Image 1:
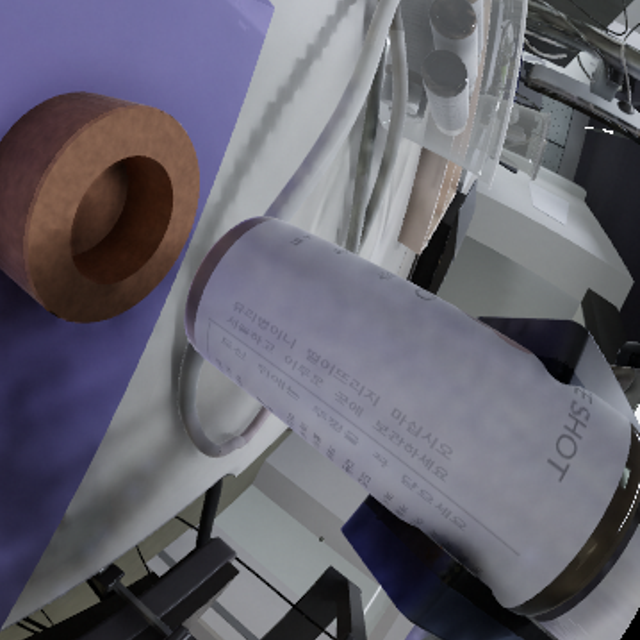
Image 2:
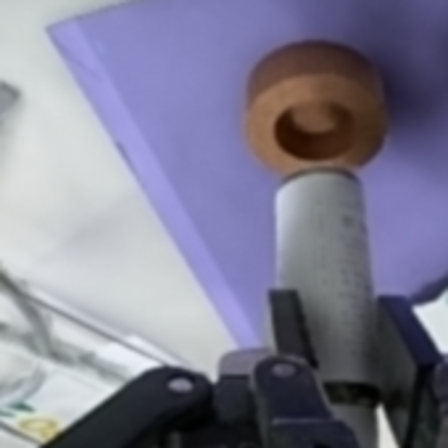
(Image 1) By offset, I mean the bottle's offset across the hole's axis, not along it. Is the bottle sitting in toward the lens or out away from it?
out
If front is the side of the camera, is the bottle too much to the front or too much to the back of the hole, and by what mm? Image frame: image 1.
Too much to the back, 2.0 mm.
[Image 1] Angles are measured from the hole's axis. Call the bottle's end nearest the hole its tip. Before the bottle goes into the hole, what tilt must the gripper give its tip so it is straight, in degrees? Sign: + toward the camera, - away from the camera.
+9°
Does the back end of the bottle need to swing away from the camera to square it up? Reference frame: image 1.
Yes
